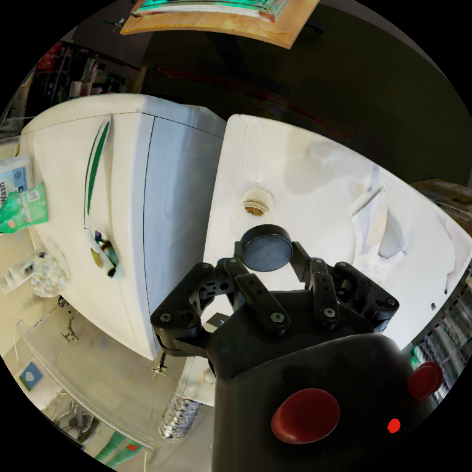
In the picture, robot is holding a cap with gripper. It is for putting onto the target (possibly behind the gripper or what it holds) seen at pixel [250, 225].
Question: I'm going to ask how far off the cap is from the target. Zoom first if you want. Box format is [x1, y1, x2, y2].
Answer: [210, 170, 340, 300]
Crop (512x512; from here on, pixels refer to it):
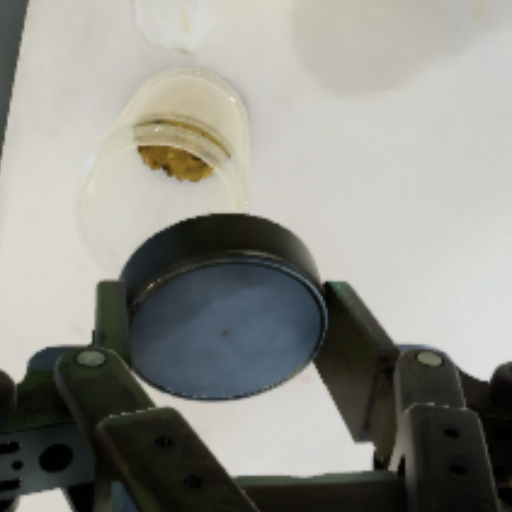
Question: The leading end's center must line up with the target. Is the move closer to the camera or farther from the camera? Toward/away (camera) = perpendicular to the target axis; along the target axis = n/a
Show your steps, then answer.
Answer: Leading end at (218, 294), target at (157, 219)
Gap along the axis ≈ 12.7 mm
Pushed straight on, it lands at (221, 273)
Its miss has a component of 36.1 px farther from the camera
Scale that way ≈ 3.59 px/mm
Offset = 36.1 / 3.59 = 10.1 mm
Answer: Closer
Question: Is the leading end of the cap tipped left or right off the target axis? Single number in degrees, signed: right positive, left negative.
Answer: -14
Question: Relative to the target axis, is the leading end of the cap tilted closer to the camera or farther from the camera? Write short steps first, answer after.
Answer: Leading end at (218, 294)
10 mm back along its center line: (223, 323)
If it were straight, that would be at (215, 313)
The difference has a component of 9.4 px farther from the camera
At about 3.81 px/mm, that's 9.4 / 3.81 = 2.5 mm
Its back end leans asin(2.5 / 10) = 14° that way, so its leading end points closer to the camera
Answer: Closer
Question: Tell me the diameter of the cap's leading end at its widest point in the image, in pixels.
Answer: 204
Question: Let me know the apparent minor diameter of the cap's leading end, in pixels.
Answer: 148
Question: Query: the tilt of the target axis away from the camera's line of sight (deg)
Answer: 22
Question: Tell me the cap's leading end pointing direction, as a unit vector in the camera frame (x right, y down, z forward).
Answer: [0.01, -0.65, 0.76]
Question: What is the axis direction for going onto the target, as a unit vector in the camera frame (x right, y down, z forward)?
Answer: [0.21, -0.39, 0.90]
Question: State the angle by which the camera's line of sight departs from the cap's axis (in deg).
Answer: 44
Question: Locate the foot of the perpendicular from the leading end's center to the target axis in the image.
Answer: (150, 238)
